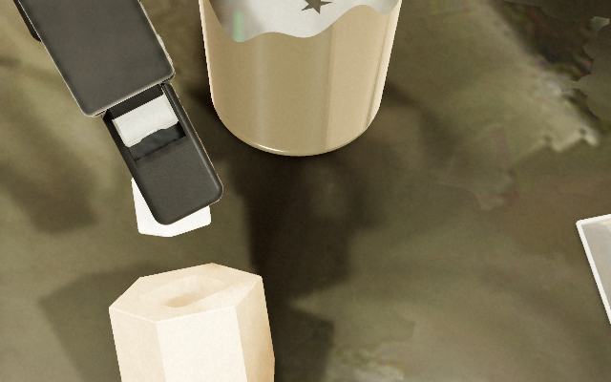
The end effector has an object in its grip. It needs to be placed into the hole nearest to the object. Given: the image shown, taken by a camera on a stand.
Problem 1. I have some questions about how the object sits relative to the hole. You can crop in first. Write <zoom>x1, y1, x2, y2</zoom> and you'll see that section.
<zoom>100, 140, 290, 330</zoom>
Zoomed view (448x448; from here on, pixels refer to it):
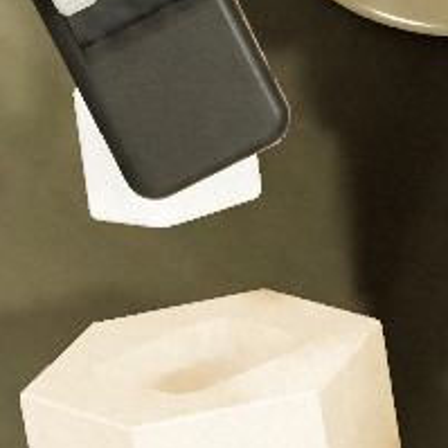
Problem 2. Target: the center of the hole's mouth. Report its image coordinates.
(200, 355)
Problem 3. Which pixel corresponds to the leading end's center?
(176, 207)
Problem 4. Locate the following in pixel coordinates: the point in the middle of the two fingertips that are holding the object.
(210, 145)
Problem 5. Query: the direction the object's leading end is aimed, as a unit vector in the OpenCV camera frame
[0.11, 0.96, 0.24]
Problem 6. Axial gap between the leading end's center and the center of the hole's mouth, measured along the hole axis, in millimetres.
20.0 mm
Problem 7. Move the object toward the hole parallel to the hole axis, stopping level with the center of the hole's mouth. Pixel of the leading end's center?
(201, 355)
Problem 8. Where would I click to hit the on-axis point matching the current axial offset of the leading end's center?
(175, 207)
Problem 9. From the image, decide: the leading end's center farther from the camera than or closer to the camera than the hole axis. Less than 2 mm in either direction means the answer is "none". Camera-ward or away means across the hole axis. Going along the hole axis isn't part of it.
none
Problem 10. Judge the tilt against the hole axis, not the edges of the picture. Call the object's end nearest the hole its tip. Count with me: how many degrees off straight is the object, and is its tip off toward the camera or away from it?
4 degrees, toward the camera.
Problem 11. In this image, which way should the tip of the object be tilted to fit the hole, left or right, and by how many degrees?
Right, 2 degrees
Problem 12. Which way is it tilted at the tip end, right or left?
left
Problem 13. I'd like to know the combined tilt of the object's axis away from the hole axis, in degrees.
4
